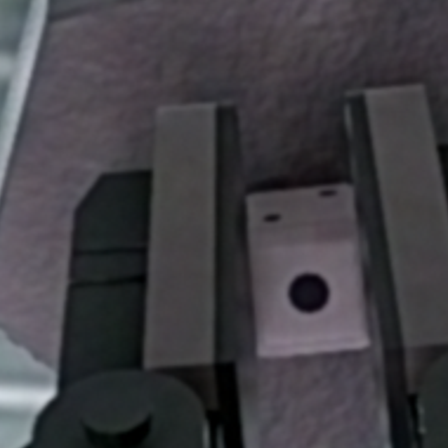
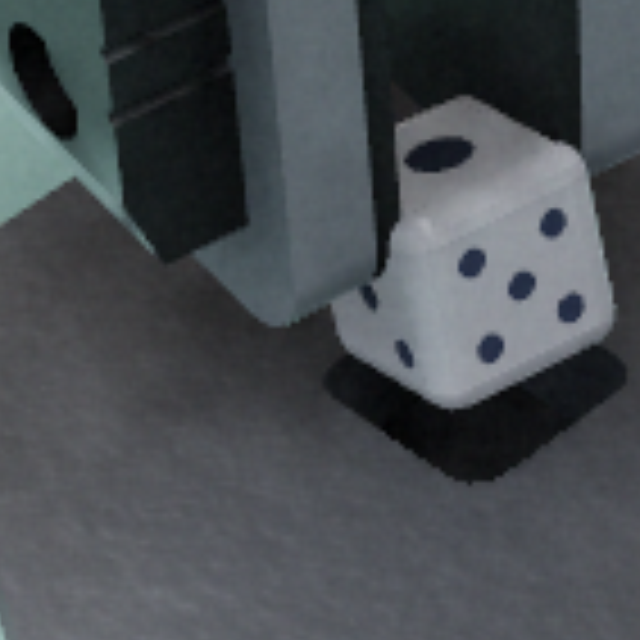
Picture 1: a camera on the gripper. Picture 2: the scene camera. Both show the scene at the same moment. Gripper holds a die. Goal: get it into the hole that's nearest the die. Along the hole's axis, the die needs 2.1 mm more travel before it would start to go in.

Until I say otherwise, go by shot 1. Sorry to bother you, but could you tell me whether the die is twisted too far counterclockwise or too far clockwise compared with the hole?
Clockwise
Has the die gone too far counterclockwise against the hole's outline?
No
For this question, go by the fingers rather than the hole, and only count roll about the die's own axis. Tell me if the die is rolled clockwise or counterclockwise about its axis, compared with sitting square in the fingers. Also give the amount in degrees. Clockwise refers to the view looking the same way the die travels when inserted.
counterclockwise, 1°
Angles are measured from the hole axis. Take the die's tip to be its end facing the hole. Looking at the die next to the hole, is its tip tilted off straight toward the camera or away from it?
Its tip is tilted off away from the camera.
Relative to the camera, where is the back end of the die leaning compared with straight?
Toward the camera
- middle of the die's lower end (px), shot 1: (305, 246)
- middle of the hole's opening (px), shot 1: (300, 230)
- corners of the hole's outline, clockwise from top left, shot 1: (217, 191), (348, 158), (383, 269), (254, 300)
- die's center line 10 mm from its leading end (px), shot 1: (308, 286)
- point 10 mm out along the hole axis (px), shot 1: (305, 299)
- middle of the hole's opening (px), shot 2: (475, 377)
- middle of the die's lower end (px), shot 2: (481, 346)
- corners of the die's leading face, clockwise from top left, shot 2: (332, 356), (510, 268), (632, 336), (451, 428)
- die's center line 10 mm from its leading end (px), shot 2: (444, 179)
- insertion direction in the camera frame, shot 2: [0.05, 0.74, 0.67]
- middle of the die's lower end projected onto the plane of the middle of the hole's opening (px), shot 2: (482, 376)
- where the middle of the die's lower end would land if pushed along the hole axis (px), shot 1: (304, 231)
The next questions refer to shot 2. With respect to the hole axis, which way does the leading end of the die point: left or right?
right
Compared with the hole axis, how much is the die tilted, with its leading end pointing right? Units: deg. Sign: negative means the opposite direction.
8
